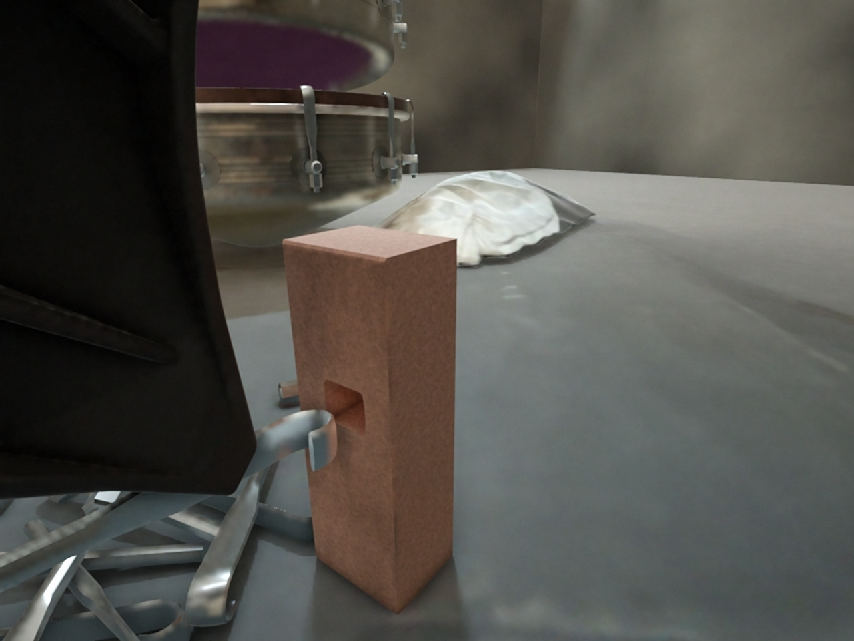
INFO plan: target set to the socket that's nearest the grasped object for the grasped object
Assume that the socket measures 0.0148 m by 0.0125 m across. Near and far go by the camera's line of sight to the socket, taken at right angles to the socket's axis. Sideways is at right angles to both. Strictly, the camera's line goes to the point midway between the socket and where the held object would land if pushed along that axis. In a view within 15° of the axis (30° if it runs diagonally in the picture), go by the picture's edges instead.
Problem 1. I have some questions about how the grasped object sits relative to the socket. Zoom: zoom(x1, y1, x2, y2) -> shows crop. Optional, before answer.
zoom(140, 310, 440, 610)
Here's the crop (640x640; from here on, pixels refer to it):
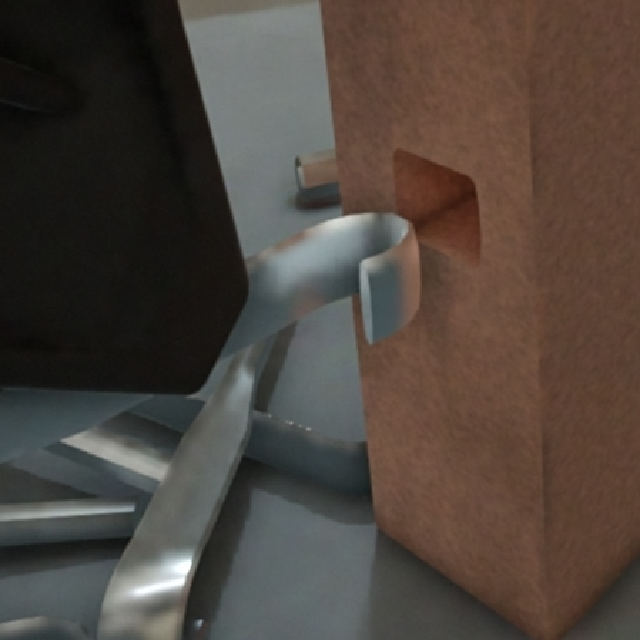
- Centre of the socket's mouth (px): (436, 207)
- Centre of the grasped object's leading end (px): (410, 254)
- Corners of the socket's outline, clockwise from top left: (391, 144), (477, 179), (483, 271), (398, 232)
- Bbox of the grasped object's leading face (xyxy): [389, 209, 430, 298]
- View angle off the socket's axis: 55°
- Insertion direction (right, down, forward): [0.60, -0.28, 0.75]
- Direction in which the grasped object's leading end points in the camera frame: [0.66, -0.23, 0.72]
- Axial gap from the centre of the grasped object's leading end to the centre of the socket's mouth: 5.5 mm
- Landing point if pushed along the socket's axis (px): (443, 234)
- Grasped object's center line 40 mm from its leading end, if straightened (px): (78, 449)
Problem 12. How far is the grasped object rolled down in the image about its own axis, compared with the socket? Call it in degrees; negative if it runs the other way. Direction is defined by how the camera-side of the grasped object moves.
-1
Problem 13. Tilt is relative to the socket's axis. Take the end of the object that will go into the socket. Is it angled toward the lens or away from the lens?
Toward the lens
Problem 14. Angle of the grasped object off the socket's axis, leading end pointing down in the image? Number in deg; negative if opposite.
4
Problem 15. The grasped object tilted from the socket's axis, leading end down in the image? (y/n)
Yes
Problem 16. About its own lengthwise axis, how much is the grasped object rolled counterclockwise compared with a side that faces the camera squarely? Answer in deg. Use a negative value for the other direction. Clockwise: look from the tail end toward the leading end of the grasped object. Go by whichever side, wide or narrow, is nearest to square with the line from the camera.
-35
